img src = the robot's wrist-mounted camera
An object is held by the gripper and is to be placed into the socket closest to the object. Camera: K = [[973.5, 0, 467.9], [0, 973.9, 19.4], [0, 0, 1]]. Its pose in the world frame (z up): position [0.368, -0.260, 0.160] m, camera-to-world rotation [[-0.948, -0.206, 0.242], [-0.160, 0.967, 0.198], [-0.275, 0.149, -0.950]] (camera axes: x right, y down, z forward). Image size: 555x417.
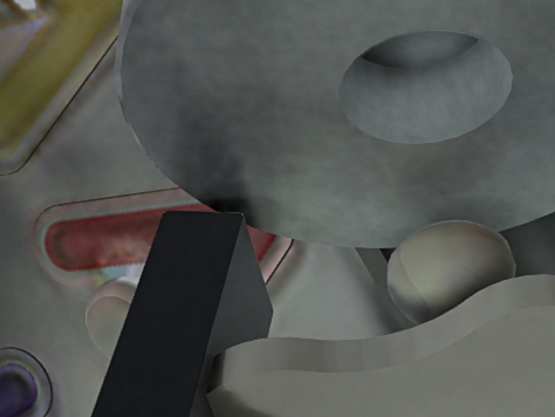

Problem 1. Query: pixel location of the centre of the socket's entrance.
[426, 90]
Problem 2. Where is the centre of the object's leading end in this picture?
[446, 243]
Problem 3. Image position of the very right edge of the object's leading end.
[498, 233]
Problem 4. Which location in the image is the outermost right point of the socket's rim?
[512, 77]
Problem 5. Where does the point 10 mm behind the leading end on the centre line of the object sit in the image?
[461, 332]
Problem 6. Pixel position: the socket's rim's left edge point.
[339, 103]
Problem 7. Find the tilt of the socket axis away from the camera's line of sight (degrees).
50
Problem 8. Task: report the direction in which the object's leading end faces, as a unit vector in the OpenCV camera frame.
[-0.16, -0.65, 0.75]
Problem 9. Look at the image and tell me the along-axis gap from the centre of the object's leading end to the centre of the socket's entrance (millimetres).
2.9
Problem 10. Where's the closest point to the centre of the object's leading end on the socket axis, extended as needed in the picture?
[430, 116]
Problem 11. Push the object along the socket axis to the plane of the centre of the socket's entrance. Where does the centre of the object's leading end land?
[442, 218]
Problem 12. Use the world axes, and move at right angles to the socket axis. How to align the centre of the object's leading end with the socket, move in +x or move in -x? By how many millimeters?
0.3 mm +x
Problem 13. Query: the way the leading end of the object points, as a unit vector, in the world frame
[0.47, -0.45, -0.76]
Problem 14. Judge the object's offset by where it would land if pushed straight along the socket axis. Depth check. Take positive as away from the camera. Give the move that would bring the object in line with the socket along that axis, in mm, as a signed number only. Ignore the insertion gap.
-20.3
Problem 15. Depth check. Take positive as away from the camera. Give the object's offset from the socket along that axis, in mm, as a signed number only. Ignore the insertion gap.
+20.3
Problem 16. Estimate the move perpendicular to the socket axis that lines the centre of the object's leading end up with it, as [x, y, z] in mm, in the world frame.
[0.3, -16.4, 12.0]
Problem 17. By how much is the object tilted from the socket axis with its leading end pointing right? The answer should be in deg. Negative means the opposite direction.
-1
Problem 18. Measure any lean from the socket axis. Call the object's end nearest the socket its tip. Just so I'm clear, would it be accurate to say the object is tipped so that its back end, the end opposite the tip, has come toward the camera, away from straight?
Yes
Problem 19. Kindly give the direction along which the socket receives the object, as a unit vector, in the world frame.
[0.45, -0.52, -0.72]
